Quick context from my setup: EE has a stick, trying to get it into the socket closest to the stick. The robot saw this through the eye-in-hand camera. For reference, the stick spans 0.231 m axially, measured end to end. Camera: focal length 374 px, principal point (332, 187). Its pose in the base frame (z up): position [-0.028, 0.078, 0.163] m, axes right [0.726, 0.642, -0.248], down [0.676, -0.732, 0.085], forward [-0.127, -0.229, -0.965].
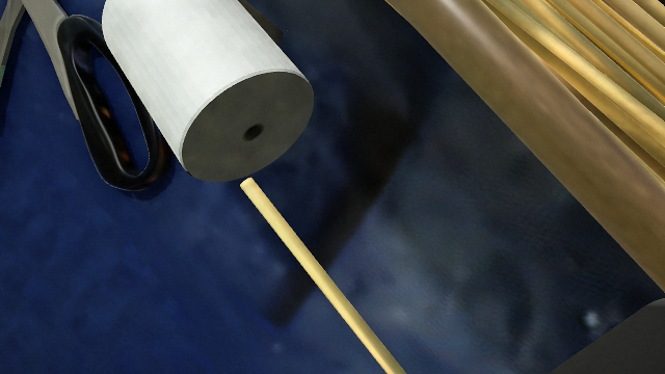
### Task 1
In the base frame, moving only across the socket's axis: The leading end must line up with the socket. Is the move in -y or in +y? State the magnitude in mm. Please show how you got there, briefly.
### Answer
Move right ≈ 9.3 mm, along [0.18, 0.91, -0.38]
Move away from the camera ≈ -4.2 mm, along [0.19, -0.41, -0.89]
y: 9.3 × 0.91 + -4.2 × -0.41 = 10.2 mm
Answer: +y, 10.2 mm
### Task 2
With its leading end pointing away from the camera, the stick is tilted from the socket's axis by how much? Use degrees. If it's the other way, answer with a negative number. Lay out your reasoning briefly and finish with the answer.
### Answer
If it were straight, the stick would be seen about 62° from end-on
It's seen about 77° from end-on
Its rear end leans 77 - 62 = 15° away from the camera, so its leading end points towards the camera
Answer: -15
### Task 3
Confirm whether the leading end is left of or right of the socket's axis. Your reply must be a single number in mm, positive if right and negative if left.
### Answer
-9.3
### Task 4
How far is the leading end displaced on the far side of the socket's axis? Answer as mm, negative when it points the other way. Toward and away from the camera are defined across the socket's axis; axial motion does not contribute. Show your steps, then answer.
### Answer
Leading end at (245, 181), socket at (253, 132)
Gap along the axis ≈ 8.6 mm
Pushed straight in, it lands at (229, 158)
Its miss has a component of 8.7 px away from the camera
Scale that way ≈ 2.05 px/mm
Offset = 8.7 / 2.05 = 4.2 mm
Answer: +4.2
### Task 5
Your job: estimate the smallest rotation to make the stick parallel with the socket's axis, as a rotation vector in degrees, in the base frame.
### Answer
[-2, -15, 3]
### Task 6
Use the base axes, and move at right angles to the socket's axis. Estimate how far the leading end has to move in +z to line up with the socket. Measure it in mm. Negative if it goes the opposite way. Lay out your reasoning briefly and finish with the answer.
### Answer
Move right ≈ 9.3 mm, along [0.18, 0.91, -0.38]
Move away from the camera ≈ -4.2 mm, along [0.19, -0.41, -0.89]
z: 9.3 × -0.38 + -4.2 × -0.89 = 0.2 mm
Answer: +0.2
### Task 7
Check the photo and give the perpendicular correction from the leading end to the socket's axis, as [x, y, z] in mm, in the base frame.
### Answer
[0.8, 10.2, 0.3]
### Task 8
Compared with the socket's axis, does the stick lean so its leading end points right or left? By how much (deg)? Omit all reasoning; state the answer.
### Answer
Left, 3°
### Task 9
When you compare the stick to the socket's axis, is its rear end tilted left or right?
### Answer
Right
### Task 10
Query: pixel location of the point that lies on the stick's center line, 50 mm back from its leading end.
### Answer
(365, 330)
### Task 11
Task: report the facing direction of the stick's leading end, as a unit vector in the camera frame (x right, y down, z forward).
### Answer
[-0.64, -0.77, 0.07]
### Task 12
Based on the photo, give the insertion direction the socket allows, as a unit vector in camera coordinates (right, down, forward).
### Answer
[-0.58, -0.74, 0.34]
